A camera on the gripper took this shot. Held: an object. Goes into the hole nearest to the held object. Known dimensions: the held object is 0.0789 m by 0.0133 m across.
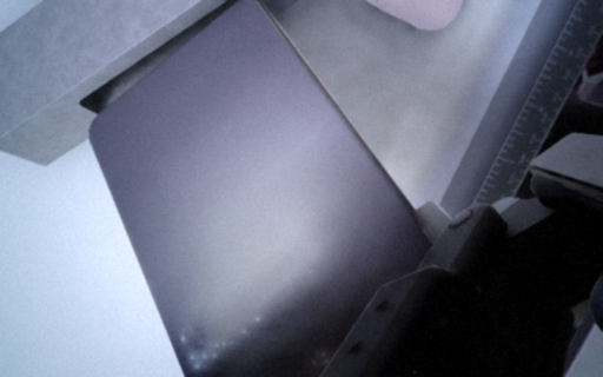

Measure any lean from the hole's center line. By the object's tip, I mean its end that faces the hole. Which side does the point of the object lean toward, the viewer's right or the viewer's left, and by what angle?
The viewer's left, 6.4°
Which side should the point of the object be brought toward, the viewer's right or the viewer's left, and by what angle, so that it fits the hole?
The viewer's right, 6.4°
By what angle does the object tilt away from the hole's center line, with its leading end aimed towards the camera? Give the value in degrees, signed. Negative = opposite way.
-7.3
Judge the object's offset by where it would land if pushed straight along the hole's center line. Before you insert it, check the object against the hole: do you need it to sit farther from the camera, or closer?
Farther
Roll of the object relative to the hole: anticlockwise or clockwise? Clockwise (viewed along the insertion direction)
clockwise
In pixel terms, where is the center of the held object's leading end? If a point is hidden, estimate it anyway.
(173, 66)
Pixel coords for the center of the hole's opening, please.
(170, 55)
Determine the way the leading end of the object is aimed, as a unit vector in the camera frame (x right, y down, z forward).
[-0.46, -0.74, 0.49]
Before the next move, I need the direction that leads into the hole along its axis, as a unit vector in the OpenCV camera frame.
[-0.37, -0.84, 0.39]
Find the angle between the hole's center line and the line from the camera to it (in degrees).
50.5 deg
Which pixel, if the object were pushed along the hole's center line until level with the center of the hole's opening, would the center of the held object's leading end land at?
(167, 49)
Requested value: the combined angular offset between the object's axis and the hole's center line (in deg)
9.7 deg
